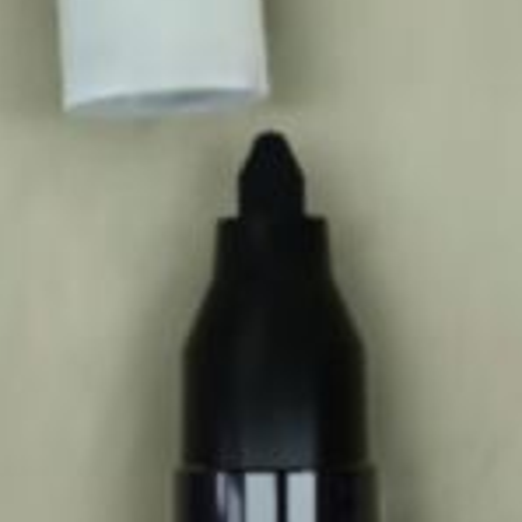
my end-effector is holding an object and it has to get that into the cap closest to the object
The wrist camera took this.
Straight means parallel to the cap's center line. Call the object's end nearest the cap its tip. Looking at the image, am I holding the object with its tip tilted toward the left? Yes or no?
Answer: No
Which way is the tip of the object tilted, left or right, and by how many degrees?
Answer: Right, 4 degrees
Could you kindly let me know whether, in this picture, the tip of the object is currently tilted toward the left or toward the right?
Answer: The tip is tilted toward the right.
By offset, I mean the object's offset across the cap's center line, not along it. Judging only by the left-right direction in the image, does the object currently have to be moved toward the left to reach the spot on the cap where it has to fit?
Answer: Yes
